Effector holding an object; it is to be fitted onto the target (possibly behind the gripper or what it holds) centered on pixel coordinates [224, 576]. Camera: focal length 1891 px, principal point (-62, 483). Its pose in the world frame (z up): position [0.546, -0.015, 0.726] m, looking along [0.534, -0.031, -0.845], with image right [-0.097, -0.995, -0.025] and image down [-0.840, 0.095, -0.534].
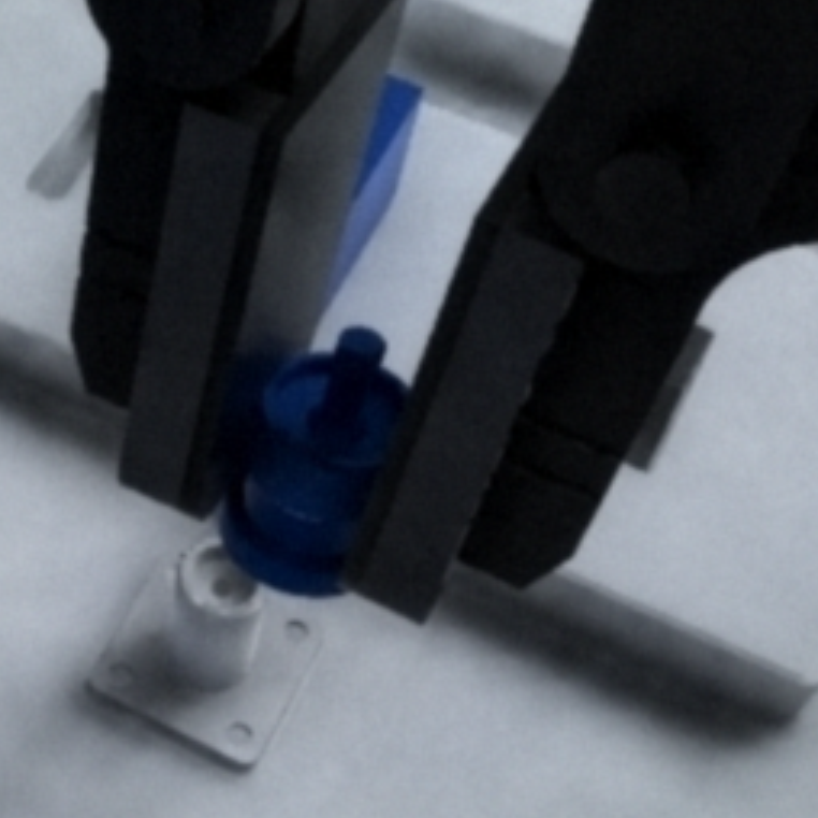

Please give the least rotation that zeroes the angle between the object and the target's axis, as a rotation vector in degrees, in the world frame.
[-6, -9, 0]
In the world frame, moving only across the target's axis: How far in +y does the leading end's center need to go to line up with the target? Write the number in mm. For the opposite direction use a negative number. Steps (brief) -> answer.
Move right ≈ -5.4 mm, along [-0.38, -0.93, 0.00]
Move away from the camera ≈ 3.8 mm, along [0.93, -0.38, 0.00]
y: -5.4 × -0.93 + 3.8 × -0.38 = 3.6 mm
Answer: 3.6
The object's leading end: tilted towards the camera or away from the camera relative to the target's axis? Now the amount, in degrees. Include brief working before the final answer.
If it were straight, the object would be seen about 32° from end-on
It's seen about 42° from end-on
Its top leans 42 - 32 = 10° away from the camera, so its leading end points towards the camera
Answer: towards, 10°
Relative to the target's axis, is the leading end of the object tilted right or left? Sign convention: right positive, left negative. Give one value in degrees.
-2
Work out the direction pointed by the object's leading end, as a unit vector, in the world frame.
[-0.15, 0.10, -0.98]
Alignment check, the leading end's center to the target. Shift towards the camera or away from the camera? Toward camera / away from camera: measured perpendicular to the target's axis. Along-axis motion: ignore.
away
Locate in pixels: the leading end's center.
(301, 534)
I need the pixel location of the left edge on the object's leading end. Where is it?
(217, 512)
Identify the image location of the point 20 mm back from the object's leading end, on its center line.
(358, 356)
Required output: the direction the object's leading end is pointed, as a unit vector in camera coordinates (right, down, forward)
[-0.06, 0.66, 0.75]
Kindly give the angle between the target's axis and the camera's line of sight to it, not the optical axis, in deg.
30°
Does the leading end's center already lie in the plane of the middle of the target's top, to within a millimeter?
no
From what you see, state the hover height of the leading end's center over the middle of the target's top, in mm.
15.8 mm
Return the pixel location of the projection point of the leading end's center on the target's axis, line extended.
(244, 480)
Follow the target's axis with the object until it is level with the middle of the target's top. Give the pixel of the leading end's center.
(276, 627)
